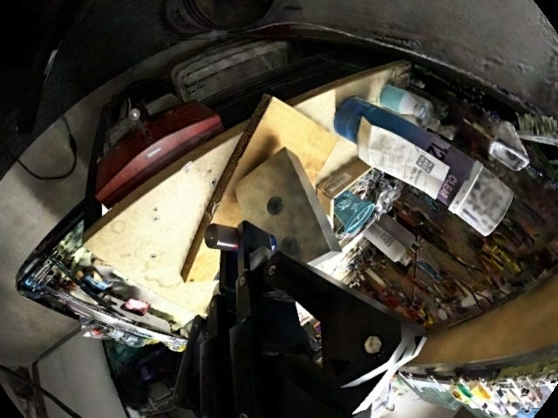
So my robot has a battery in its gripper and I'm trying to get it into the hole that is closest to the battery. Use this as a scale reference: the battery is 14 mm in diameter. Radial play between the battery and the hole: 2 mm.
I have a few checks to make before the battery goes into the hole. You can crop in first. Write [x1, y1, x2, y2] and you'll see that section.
[190, 190, 340, 340]
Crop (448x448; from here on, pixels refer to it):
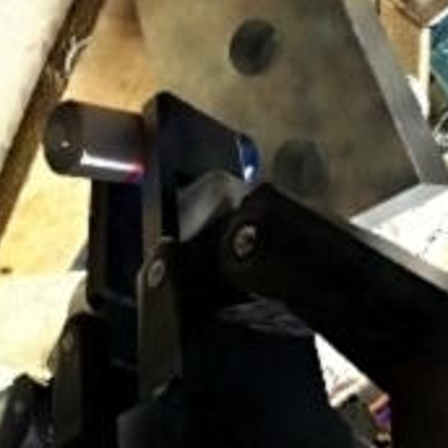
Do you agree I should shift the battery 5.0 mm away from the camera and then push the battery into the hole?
No. Swing the battery's back end 4° toward the camera, pivoting on its leading end. Then make that move, and push it straight in.
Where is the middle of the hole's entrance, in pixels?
(298, 169)
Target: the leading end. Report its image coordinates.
(236, 162)
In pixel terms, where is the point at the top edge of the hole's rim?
(302, 137)
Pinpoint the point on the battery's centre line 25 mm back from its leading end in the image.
(157, 151)
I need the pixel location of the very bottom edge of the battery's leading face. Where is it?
(233, 192)
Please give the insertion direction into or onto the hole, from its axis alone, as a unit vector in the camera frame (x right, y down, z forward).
[0.56, 0.20, 0.80]
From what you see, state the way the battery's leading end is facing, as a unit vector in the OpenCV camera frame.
[0.61, 0.20, 0.76]
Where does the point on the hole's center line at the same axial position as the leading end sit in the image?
(220, 160)
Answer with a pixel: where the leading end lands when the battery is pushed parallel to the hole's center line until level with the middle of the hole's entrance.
(313, 171)
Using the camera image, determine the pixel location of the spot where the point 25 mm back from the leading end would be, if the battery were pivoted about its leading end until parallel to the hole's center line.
(163, 152)
